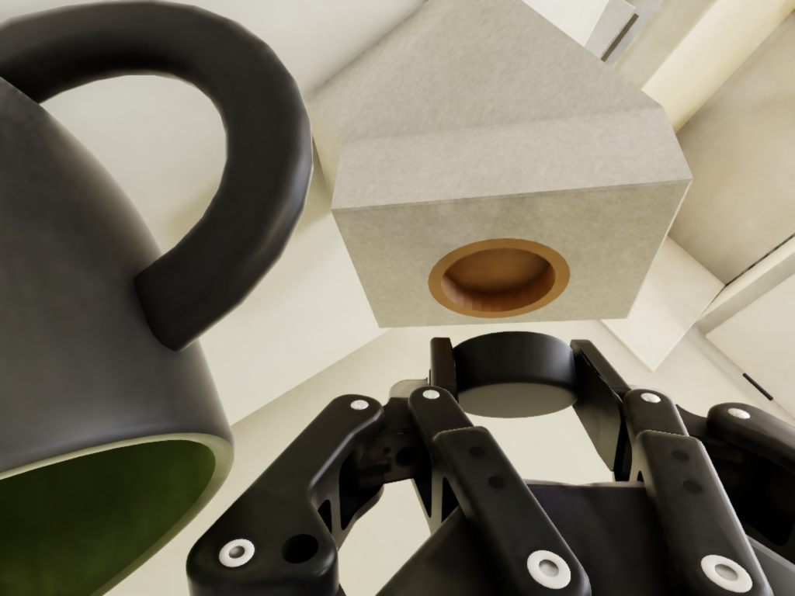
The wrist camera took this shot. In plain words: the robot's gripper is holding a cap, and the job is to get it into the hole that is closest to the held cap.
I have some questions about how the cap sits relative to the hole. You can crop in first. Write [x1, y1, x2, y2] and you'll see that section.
[410, 200, 640, 430]
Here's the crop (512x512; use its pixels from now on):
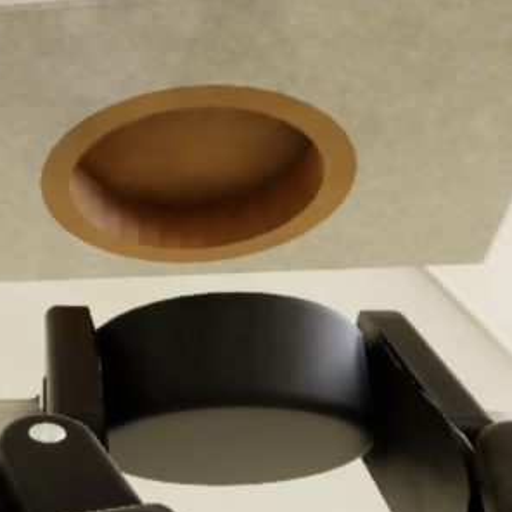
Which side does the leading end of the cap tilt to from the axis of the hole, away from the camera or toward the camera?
toward
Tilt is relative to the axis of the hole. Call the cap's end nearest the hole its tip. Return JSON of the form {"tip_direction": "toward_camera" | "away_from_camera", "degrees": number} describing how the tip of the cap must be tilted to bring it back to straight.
{"tip_direction": "away_from_camera", "degrees": 4}
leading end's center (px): (218, 345)
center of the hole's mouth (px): (194, 184)
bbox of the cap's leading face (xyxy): [84, 287, 361, 391]
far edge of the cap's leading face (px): (222, 391)
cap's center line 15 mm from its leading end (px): (226, 437)
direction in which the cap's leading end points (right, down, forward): [0.04, -0.87, 0.49]
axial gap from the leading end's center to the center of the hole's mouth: 31.4 mm
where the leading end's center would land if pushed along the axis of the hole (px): (205, 182)
